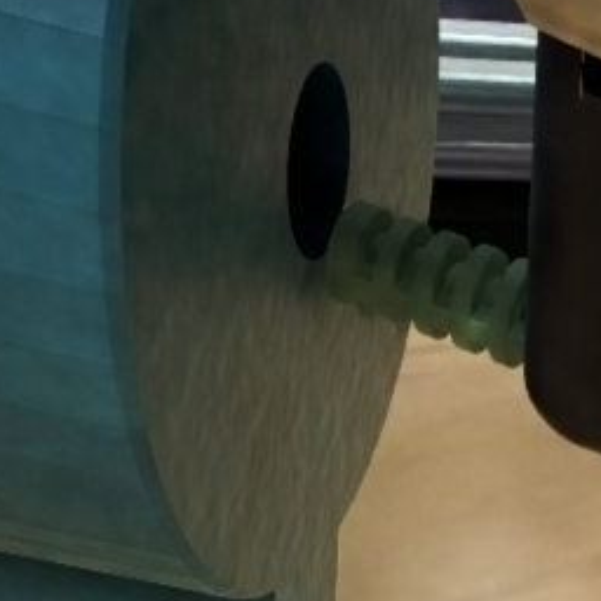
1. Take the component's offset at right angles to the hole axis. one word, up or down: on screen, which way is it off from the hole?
down

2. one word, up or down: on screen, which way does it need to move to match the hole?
up

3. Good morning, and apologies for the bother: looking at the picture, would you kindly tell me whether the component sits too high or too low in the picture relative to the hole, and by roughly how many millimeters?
Too low, by 4 mm

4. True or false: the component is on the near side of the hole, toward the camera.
False

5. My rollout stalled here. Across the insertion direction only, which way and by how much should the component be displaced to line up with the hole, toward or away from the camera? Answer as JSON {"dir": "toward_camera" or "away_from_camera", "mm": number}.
{"dir": "toward_camera", "mm": 2}

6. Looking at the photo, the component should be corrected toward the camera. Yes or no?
Yes

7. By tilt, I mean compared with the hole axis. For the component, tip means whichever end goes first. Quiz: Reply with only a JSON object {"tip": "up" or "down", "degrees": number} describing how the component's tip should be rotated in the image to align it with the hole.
{"tip": "down", "degrees": 7}

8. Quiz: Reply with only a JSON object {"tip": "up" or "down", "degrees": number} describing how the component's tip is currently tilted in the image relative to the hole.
{"tip": "up", "degrees": 7}

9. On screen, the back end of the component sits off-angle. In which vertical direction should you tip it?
Up

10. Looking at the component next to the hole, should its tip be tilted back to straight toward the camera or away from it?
Its tip should be tilted back toward the camera.
